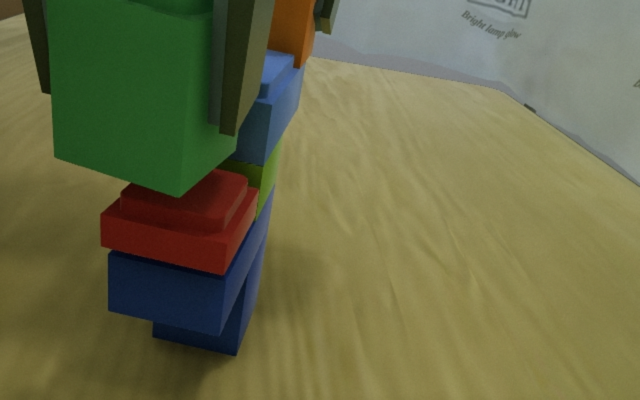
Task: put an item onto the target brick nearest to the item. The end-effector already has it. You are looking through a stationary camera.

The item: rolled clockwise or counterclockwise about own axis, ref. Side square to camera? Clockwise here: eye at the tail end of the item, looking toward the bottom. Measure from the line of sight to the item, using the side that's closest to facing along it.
clockwise
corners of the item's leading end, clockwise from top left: [53, 157], [132, 118], [236, 150], [179, 198]
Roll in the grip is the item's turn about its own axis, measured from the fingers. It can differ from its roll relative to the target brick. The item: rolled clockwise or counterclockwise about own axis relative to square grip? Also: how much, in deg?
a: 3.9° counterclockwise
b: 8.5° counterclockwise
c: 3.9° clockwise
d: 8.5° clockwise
d
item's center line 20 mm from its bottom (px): [157, 77]
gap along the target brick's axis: 7.4 mm
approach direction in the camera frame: [-0.18, 0.87, 0.45]
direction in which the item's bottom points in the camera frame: [-0.20, 0.86, 0.47]
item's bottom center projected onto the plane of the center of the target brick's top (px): [152, 179]
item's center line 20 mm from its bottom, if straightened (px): [156, 76]
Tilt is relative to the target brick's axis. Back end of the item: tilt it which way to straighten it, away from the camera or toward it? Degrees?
Away from the camera, 1.8°
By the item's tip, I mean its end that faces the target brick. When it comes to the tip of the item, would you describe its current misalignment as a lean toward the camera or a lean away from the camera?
Away
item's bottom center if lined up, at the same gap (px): [190, 158]
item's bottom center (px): [153, 154]
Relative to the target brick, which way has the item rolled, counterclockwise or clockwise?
clockwise
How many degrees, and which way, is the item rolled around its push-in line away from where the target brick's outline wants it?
7.0° clockwise.
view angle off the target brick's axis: 62.8°
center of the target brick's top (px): [188, 184]
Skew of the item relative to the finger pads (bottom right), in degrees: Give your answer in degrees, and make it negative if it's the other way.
-0.2
